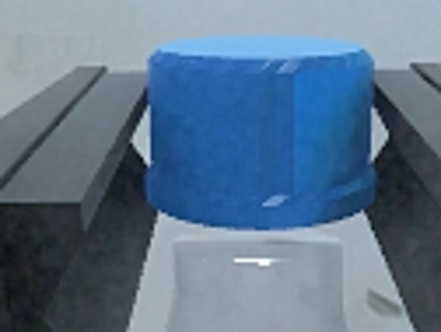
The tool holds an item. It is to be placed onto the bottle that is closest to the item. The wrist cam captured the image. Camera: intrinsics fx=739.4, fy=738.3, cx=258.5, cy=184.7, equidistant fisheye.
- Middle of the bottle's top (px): (257, 242)
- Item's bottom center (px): (260, 190)
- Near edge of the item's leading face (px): (261, 231)
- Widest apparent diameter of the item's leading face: 229 px
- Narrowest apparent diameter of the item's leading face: 71 px
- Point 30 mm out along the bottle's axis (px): (257, 43)
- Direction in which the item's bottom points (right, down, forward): [0.00, 0.95, 0.30]
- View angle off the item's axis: 72.2 degrees
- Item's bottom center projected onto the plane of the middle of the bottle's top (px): (260, 249)
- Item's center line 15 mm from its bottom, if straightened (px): (260, 85)
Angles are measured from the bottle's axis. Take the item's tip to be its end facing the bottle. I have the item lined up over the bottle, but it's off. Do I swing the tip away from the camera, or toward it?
Toward the camera.
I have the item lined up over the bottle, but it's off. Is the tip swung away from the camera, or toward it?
Away from the camera.
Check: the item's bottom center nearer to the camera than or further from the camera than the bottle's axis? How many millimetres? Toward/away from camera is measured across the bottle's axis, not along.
Unclear from this view: somewhere between 13.0 mm nearer and 2.0 mm nearer. A closer look or another angle would help.
